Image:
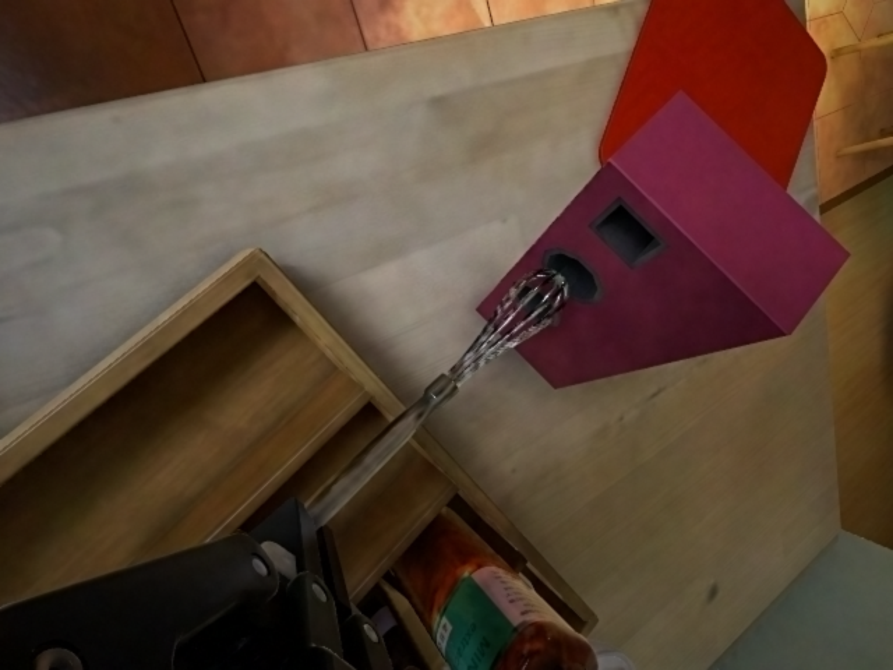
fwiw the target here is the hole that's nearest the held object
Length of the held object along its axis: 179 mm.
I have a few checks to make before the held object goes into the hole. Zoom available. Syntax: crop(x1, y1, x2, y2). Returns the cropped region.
crop(440, 210, 650, 420)
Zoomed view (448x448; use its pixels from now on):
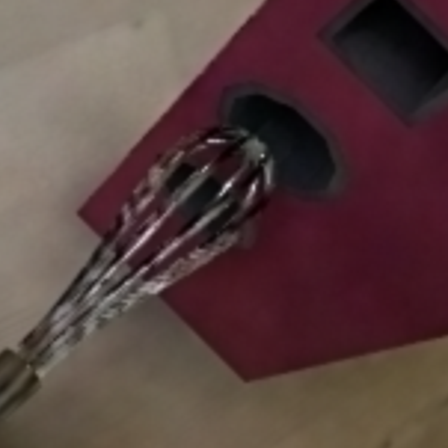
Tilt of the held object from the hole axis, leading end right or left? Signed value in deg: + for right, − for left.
2
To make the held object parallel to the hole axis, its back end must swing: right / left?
Right
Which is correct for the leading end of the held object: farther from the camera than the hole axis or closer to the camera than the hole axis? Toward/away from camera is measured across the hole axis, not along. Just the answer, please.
Farther
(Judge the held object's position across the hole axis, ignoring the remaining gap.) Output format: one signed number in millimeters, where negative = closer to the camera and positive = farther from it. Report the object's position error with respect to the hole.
1.7
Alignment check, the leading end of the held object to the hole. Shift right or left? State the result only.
Right
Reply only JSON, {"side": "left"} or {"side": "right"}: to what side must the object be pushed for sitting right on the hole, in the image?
{"side": "right"}
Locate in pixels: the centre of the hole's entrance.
(280, 143)
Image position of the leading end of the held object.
(256, 143)
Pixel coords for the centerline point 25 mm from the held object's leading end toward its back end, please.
(156, 240)
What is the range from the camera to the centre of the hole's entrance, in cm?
17.8 cm
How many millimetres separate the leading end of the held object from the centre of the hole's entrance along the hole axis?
2.0 mm
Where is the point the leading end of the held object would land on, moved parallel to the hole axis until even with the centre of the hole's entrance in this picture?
(264, 135)
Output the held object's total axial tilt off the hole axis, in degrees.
2
